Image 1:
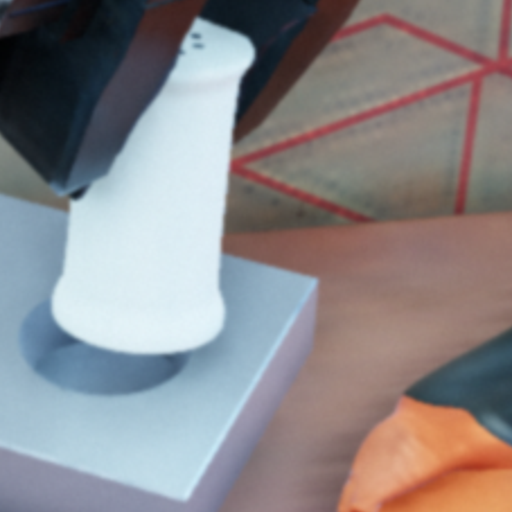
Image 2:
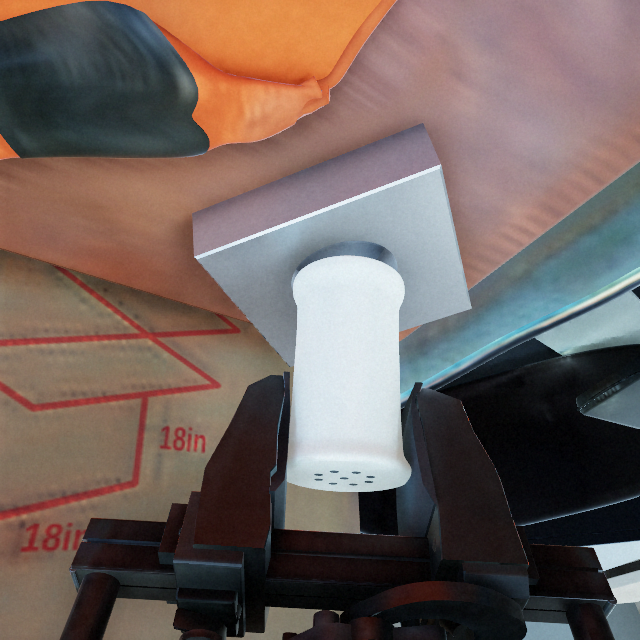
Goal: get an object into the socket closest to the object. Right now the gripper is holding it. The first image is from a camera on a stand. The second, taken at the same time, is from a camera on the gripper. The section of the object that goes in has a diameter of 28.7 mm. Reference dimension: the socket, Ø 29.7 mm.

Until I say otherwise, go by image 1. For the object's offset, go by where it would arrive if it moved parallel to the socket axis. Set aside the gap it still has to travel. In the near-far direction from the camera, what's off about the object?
It's too near the camera.
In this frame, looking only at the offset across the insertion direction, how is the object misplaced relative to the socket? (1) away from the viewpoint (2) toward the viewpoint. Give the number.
2
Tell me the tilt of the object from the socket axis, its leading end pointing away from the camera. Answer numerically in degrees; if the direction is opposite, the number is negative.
-13
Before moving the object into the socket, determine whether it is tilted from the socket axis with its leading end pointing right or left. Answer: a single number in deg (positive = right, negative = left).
-3
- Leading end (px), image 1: (137, 318)
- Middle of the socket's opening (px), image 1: (106, 339)
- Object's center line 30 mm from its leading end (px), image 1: (152, 151)
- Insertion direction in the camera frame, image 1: [-0.01, 0.79, 0.61]
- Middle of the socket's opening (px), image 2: (344, 278)
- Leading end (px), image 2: (348, 286)
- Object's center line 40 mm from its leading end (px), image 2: (345, 436)
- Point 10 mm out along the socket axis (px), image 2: (351, 307)
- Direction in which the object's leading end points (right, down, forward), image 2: [0.04, -0.88, 0.48]
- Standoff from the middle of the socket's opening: 7.7 mm
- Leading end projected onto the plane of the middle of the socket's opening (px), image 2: (343, 263)
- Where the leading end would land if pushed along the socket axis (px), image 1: (135, 353)
